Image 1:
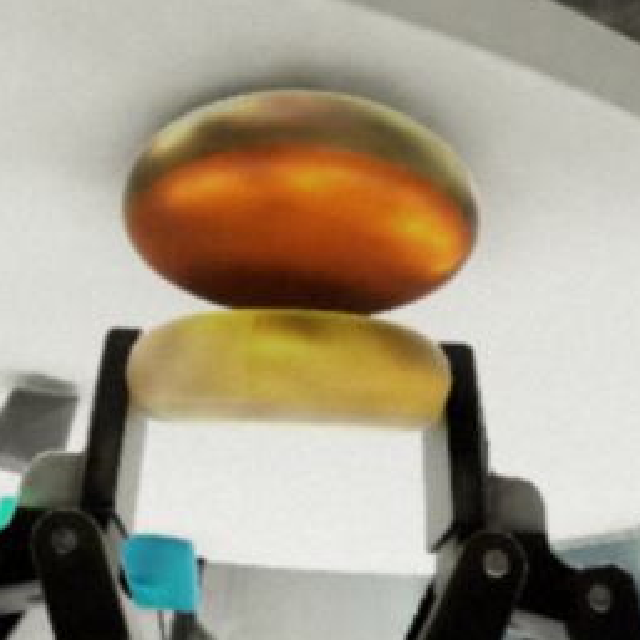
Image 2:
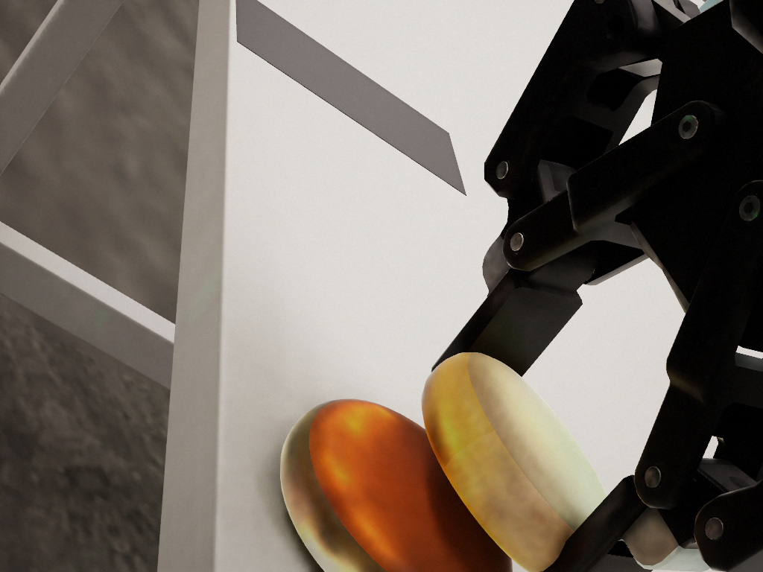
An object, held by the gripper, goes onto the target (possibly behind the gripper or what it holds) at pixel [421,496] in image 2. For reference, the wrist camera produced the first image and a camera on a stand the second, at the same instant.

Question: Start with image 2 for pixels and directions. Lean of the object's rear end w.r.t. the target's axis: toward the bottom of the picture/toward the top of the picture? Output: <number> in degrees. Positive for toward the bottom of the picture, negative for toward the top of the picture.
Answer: +7

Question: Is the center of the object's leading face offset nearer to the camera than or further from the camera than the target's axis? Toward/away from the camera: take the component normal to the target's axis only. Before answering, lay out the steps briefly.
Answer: Image 2: leading end at (489, 489), target at (421, 496)
Image 1: leading end at (294, 333), target at (296, 260)
Let g be the gap along the axis, d the offset away from image 2's camera, and s the offset downward in image 2
s ≈ 9.6 mm
In image 2 it looks 12.9 mm out along the axis: 0.88 g + 0.48 d - 0.01 s = 12.9
In image 1 it looks 0.2 mm across the axis (right is positive): 0.58 d - 0.82 s = 0.2
Solving: g = 7.2 mm, d = 13.9 mm
So: Further

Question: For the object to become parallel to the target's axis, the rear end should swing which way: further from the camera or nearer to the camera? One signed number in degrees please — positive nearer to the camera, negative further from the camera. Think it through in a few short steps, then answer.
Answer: Leading end at (489, 489)
10 mm back along its center line: (522, 465)
If it were straight, that would be at (517, 463)
The difference has a component of 3.1 px further from the camera
At about 1.78 px/mm, that's 3.1 / 1.78 = 1.7 mm
Its rear end leans asin(1.7 / 10) = 10° that way, so its leading end points nearer to the camera
So: +10
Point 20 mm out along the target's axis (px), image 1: (292, 364)
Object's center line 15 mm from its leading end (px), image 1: (291, 409)
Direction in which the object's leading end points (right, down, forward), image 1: [0.06, -0.98, 0.21]
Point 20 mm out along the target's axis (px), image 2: (477, 442)
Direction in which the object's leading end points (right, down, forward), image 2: [-0.76, 0.60, 0.25]
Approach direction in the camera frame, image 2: [-0.62, 0.67, 0.40]
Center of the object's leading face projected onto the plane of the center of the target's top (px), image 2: (470, 507)
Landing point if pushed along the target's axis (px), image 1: (295, 301)

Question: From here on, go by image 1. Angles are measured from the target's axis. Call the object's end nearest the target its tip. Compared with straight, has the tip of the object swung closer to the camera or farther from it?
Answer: closer

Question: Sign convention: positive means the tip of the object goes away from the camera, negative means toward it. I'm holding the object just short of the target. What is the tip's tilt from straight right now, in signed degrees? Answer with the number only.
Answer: -12
